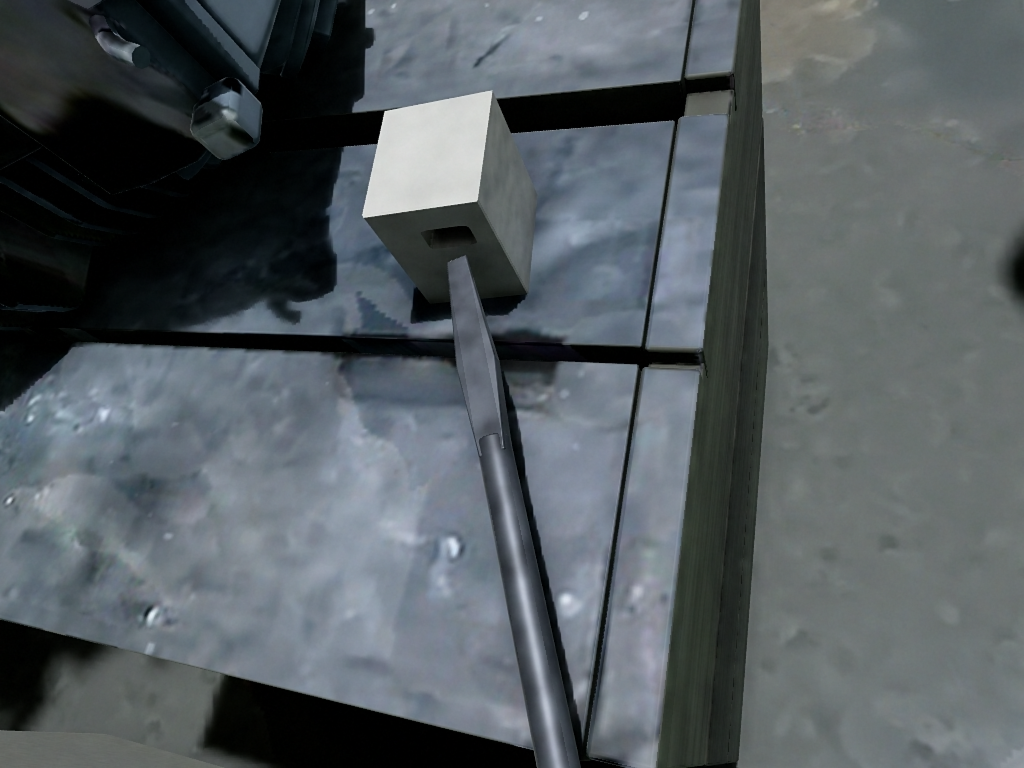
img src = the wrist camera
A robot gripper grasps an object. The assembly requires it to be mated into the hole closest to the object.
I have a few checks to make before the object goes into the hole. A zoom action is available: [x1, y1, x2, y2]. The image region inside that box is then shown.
[360, 180, 540, 360]
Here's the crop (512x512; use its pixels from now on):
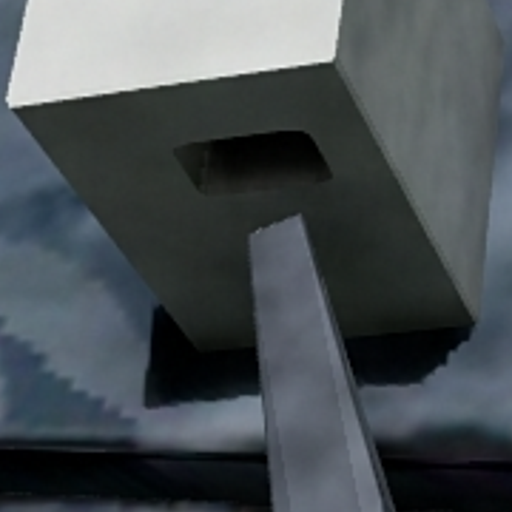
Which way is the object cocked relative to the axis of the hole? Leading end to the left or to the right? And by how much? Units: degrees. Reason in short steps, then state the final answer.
Leading end at (275, 225)
20 mm back along its center line: (314, 421)
If it were straight, that would be at (244, 437)
The difference has a component of 66.2 px to the right
At about 12.85 px/mm, that's 66.2 / 12.85 = 5.2 mm
Its rear end leans asin(5.2 / 20) = 15° that way, so its leading end points to the left
Final answer: left, 15 degrees
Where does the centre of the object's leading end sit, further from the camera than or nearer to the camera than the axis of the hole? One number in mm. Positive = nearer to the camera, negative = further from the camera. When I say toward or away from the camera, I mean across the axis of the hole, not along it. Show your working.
Leading end at (275, 225), hole at (253, 163)
Gap along the axis ≈ 4.2 mm
Pushed straight in, it lands at (281, 184)
Its miss has a component of 15.7 px further from the camera
Scale that way ≈ 7.12 px/mm
Offset = 15.7 / 7.12 = 2.2 mm
Final answer: -2.2
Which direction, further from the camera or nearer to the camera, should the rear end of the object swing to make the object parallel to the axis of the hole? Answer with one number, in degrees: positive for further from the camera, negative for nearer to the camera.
8
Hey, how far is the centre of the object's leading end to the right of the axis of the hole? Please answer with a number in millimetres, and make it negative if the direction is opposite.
2.5
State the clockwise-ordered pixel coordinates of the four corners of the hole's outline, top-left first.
(167, 146), (306, 127), (337, 181), (202, 198)
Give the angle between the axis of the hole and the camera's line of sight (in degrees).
54 degrees
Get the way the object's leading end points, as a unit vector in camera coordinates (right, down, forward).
[-0.19, -0.84, 0.50]
